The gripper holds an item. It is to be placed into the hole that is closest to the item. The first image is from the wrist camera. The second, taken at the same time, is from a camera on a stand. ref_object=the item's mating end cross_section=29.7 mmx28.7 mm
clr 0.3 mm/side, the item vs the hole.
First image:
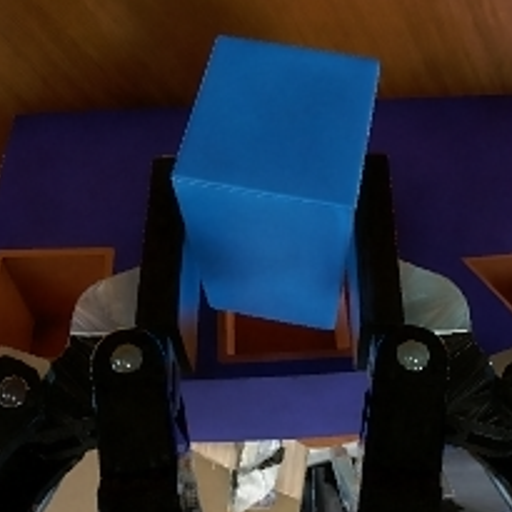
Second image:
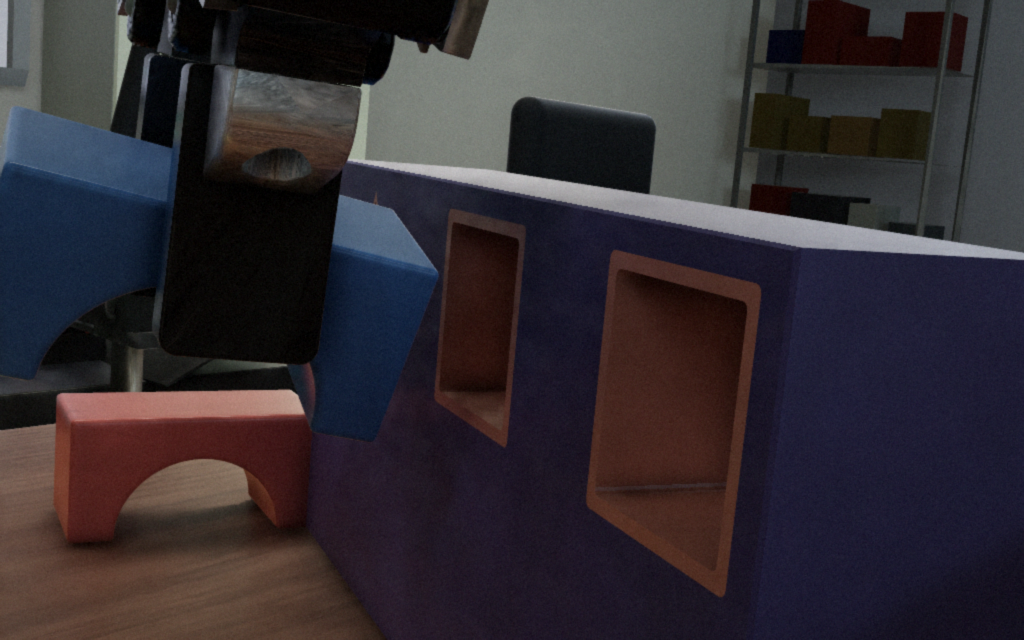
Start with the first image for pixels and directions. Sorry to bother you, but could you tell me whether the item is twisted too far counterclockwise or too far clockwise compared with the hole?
Clockwise
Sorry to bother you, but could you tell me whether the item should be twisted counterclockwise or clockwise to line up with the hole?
Counterclockwise
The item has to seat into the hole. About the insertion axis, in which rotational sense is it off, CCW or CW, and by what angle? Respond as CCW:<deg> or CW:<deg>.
CW:15
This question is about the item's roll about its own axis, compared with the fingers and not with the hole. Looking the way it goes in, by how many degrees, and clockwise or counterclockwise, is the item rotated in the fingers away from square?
It's rotated 12° clockwise away from square.
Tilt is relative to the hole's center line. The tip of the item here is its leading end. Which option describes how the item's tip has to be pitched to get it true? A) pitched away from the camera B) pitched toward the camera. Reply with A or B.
B
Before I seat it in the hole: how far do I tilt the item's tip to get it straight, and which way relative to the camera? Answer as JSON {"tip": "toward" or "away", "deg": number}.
{"tip": "toward", "deg": 12}
